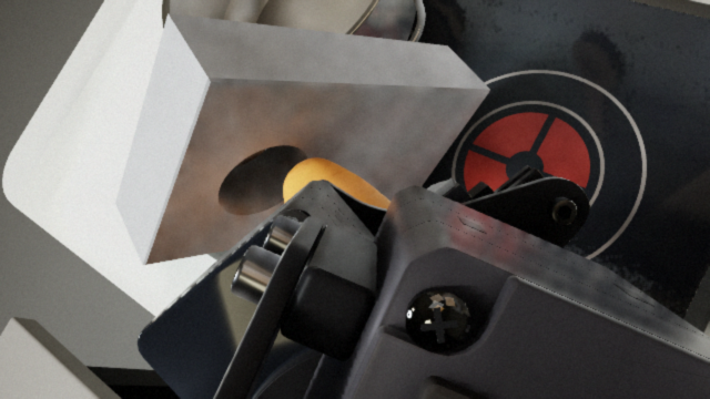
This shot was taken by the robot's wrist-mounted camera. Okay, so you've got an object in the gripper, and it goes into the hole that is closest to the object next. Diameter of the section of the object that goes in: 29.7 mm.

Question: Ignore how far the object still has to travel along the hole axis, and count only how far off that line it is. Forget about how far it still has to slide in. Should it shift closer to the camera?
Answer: No
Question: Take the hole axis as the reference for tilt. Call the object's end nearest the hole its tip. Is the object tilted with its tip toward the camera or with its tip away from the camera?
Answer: It's tilted 18° with its tip toward the camera.
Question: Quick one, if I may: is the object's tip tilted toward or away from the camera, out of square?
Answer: Toward
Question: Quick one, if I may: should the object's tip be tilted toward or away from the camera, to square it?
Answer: Away
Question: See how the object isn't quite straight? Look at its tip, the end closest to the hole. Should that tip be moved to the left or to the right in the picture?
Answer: Right
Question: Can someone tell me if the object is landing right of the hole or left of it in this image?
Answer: It's landing right of it.
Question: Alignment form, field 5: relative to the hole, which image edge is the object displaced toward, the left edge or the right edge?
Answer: Right edge
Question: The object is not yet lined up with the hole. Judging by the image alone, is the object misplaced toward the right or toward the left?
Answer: Toward the right
